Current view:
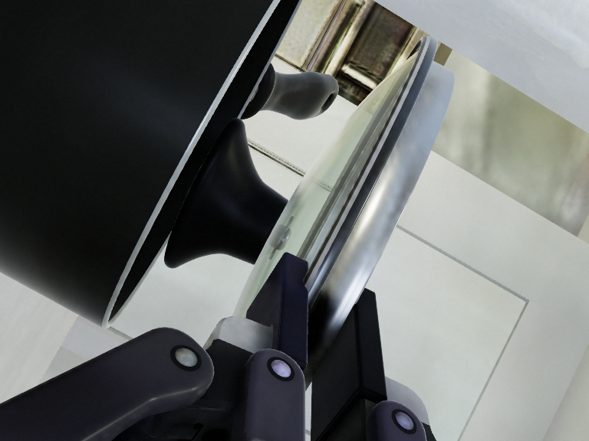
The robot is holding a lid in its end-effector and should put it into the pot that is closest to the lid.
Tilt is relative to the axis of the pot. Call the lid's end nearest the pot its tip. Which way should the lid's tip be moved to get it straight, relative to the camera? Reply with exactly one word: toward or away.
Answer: toward
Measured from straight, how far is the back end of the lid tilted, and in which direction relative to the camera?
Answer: 6°, toward the camera
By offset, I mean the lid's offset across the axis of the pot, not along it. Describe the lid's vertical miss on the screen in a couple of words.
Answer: Too far down
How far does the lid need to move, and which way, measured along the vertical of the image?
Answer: 23.3 mm toward the top
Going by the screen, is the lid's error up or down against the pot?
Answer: The error is down on the screen.
